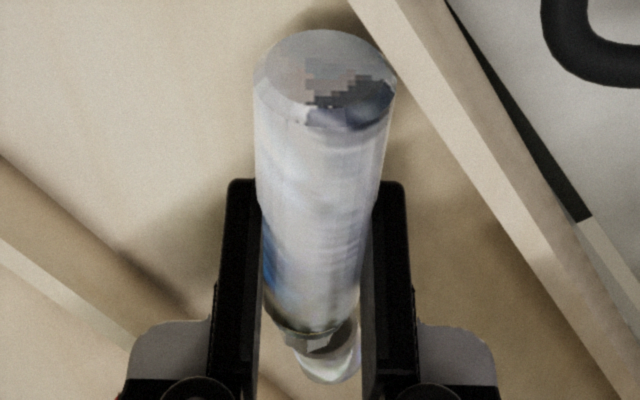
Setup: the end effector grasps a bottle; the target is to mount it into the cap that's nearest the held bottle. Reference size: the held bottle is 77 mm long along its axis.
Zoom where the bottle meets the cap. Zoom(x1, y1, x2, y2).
zoom(120, 110, 410, 400)
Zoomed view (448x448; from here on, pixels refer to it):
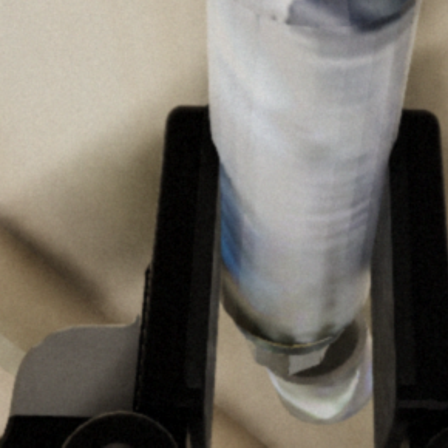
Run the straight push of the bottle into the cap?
Not yet. Swing the bottle's back end 12° to the left and 9° further from the camera, pivoting on its leading end. Shift the bottle 3.5 mm to the right and 4.1 mm further from the camera. Then slide it straight in.
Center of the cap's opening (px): (312, 336)
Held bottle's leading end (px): (287, 334)
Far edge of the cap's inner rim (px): (299, 300)
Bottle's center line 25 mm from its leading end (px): (294, 240)
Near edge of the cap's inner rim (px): (327, 374)
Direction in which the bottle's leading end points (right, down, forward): [-0.05, 0.64, 0.77]
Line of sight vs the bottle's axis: 29°
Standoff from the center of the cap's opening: 8.4 mm
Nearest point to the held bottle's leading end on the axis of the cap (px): (302, 305)
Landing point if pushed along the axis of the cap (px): (299, 364)
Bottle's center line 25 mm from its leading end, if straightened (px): (248, 230)
